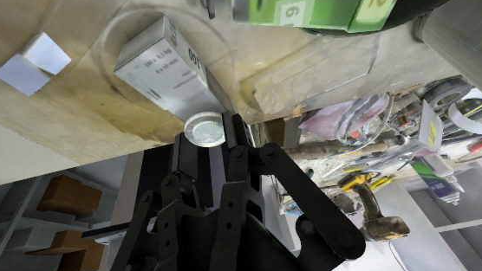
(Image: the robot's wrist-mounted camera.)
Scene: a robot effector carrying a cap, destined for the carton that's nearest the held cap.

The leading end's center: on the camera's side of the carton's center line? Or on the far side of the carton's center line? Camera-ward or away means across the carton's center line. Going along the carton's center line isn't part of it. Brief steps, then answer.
Leading end at [208, 128], carton at [208, 119]
Gap along the axis ≈ 7.2 mm
Pushed straight on, it lands at [207, 122]
Its miss has a component of 3.0 px away from the camera
Scale that way ≈ 0.77 px/mm
Offset = 3.0 / 0.77 = 3.9 mm
Answer: far side
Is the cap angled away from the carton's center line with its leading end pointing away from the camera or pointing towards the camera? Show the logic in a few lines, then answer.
If it were straight, the cap would be seen about 51° from end-on
It's seen about 46° from end-on
Its rear end leans 51 - 46 = 5° towards the camera, so its leading end points away from the camera
Answer: away
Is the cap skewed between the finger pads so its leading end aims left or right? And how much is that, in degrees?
Can't tell exactly from this view: probably between 13° left and 18° right. I'd look again from closer, or from another side.
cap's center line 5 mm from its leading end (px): [208, 132]
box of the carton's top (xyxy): [164, 84, 243, 143]
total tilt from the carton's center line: 5°
